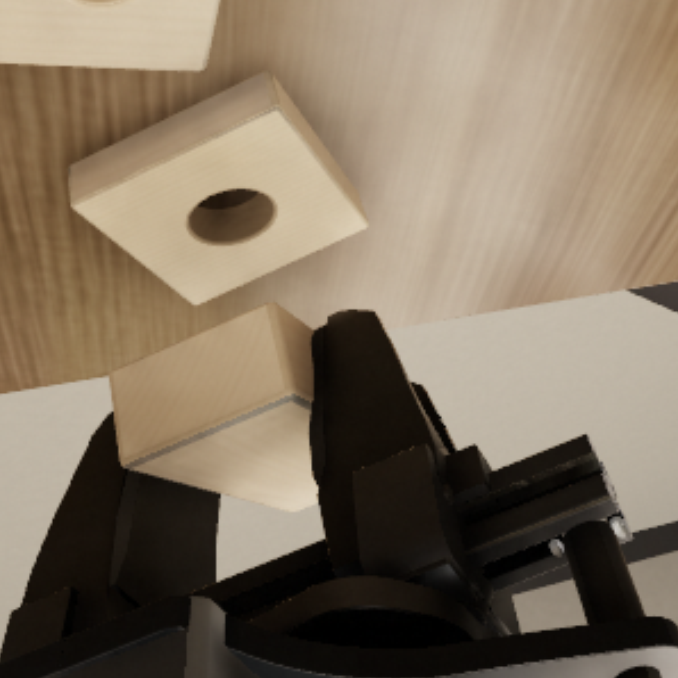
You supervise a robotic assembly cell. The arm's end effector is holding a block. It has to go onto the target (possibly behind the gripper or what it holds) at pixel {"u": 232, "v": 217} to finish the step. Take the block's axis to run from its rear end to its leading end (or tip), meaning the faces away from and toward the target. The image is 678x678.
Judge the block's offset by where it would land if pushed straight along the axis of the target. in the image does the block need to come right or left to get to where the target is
left
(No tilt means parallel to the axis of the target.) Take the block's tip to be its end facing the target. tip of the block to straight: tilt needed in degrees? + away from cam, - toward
+5°
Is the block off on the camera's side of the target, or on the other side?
the other side
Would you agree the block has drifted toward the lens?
No
